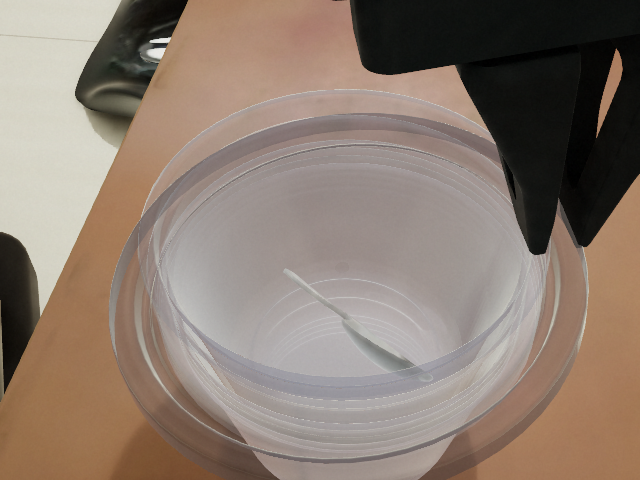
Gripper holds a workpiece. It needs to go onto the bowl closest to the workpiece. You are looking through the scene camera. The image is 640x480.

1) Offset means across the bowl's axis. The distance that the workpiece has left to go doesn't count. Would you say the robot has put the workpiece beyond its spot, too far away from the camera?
No
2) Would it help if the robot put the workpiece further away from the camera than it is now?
Yes
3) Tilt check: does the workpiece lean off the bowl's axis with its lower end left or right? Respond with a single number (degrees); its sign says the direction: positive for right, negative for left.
5
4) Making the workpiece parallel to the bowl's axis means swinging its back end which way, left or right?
right
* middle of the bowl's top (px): (342, 215)
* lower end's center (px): (344, 282)
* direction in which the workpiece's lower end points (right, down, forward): [0.12, 0.67, 0.73]
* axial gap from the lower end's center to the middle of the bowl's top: 6.6 mm
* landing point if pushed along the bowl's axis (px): (344, 298)
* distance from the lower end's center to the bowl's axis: 30.4 mm
